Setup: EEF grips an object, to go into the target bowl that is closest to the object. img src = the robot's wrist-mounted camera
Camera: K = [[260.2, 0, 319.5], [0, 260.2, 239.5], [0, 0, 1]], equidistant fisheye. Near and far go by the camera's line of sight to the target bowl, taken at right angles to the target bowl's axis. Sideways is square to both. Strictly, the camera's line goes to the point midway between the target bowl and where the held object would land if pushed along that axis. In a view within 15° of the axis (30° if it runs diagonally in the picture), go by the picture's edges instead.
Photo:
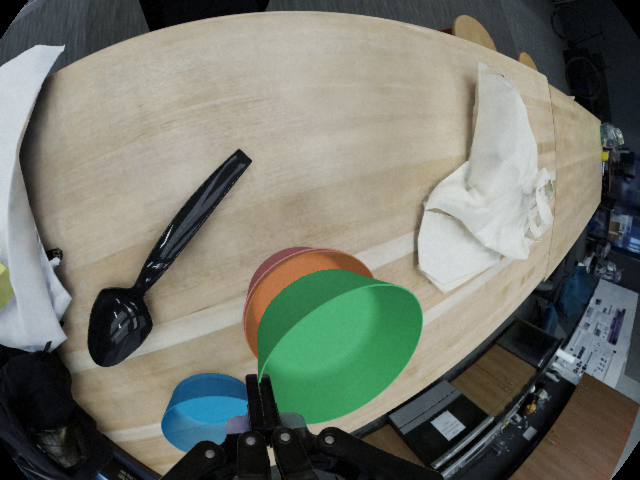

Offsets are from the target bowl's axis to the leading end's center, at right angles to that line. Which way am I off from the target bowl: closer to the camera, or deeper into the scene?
Closer to the camera.
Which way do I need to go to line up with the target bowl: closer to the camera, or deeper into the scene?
Deeper into the scene.
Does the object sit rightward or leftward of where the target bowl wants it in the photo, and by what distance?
Leftward, 1.8 mm
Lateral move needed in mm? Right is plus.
1.8 mm
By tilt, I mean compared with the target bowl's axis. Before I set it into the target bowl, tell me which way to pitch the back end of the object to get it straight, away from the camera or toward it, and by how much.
Toward the camera by 6°
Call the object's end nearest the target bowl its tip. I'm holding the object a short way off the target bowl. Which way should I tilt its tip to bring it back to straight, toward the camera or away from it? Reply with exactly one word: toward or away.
away
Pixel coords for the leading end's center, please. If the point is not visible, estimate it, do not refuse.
(319, 325)
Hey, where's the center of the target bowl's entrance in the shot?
(317, 320)
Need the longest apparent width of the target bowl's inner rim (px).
140 px
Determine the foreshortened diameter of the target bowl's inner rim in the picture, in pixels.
111 px
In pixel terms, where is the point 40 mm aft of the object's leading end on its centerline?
(346, 360)
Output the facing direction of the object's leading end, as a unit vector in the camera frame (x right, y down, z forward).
[-0.44, -0.32, 0.84]
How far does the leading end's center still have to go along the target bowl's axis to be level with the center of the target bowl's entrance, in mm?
15.4 mm
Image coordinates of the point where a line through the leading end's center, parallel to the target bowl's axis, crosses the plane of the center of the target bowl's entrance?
(311, 316)
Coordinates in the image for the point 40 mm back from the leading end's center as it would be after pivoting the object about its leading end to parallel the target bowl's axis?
(343, 357)
